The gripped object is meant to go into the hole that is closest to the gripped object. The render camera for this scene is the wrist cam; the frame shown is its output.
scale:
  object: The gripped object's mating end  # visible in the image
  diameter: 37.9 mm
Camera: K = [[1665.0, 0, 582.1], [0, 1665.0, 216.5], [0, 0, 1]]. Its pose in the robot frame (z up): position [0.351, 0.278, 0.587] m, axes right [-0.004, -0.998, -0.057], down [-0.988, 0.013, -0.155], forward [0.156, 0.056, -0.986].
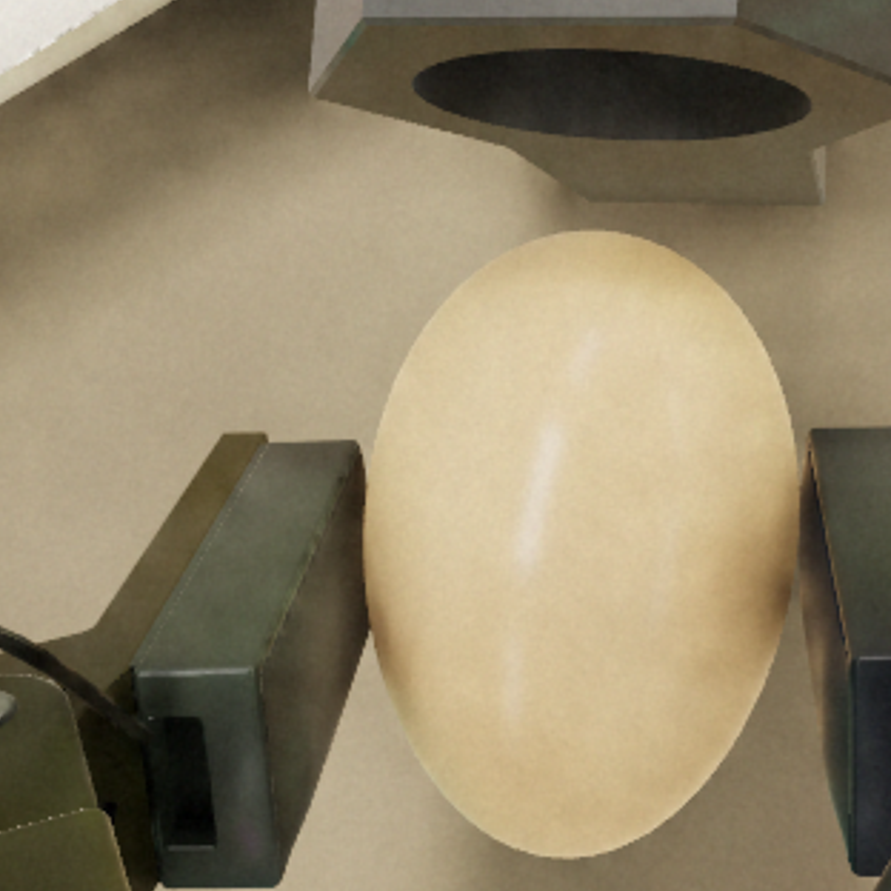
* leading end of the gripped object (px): (604, 236)
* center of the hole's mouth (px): (611, 100)
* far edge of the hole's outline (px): (609, 139)
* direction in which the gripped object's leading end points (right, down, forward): [0.08, -0.96, 0.26]
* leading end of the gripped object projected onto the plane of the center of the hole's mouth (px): (611, 101)

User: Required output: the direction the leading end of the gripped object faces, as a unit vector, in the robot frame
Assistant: [0.99, -0.08, -0.11]

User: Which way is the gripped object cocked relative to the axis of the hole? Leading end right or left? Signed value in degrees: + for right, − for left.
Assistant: 1

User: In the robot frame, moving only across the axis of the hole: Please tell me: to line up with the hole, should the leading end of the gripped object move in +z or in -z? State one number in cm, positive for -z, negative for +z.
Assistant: -0.05

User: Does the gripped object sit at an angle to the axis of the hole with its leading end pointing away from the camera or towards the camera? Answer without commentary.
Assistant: away

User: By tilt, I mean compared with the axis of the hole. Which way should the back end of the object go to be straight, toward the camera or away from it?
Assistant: Away from the camera, by 7°.

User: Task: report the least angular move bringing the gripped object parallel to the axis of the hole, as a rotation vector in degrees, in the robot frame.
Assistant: [0, -7, 1]
